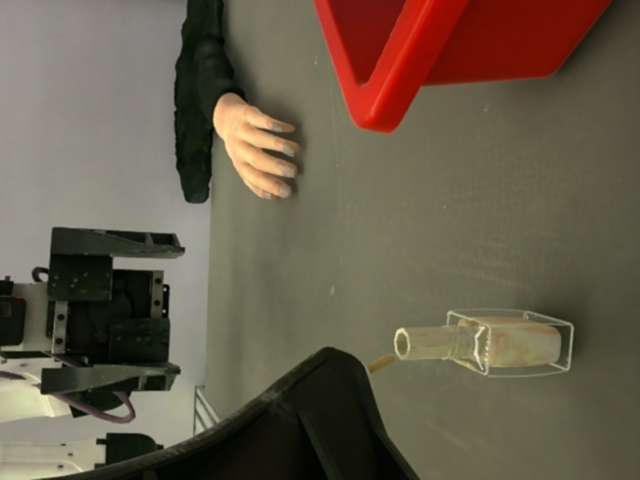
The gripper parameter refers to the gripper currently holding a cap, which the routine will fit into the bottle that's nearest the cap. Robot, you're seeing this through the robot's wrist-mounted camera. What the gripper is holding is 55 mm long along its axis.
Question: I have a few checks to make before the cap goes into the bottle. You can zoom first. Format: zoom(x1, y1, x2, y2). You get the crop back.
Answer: zoom(330, 320, 430, 420)
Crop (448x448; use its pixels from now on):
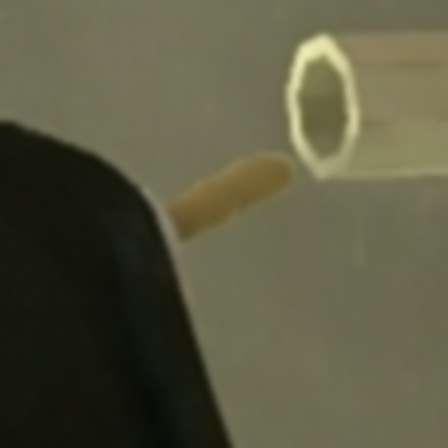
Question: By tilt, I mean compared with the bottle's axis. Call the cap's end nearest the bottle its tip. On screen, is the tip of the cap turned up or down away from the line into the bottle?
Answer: up
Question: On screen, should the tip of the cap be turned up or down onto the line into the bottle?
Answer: down
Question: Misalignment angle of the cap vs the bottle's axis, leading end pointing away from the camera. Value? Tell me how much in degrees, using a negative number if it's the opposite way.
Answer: 32
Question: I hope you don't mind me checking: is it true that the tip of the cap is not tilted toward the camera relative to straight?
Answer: Yes
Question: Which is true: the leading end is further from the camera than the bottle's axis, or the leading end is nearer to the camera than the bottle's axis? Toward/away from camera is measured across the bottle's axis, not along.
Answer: Further
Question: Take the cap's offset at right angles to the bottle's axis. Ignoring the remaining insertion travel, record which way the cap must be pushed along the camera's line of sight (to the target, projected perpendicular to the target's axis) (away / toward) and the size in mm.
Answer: Toward, 2.5 mm
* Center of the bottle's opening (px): [322, 107]
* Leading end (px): [282, 165]
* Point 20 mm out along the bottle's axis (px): [86, 115]
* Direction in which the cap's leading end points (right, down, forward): [0.58, -0.09, 0.81]
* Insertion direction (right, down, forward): [0.93, 0.04, 0.35]
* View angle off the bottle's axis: 61°
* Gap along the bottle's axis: 2.5 mm
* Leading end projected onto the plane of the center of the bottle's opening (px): [310, 164]
